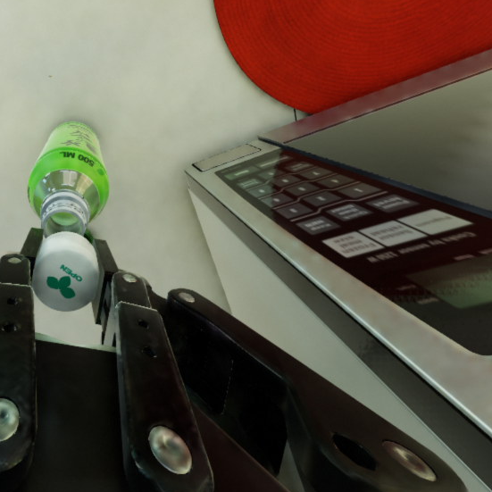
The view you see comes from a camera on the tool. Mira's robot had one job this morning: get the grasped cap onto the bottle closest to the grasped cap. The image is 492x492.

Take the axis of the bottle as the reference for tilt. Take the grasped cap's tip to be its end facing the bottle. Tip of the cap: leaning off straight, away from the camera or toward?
Away
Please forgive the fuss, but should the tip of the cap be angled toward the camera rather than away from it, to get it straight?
Yes
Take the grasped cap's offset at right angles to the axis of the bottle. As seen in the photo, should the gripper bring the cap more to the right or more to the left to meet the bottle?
It should bring it more to the left.
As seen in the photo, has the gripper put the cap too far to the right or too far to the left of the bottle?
It has put it too far to the right.
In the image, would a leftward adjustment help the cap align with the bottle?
Yes
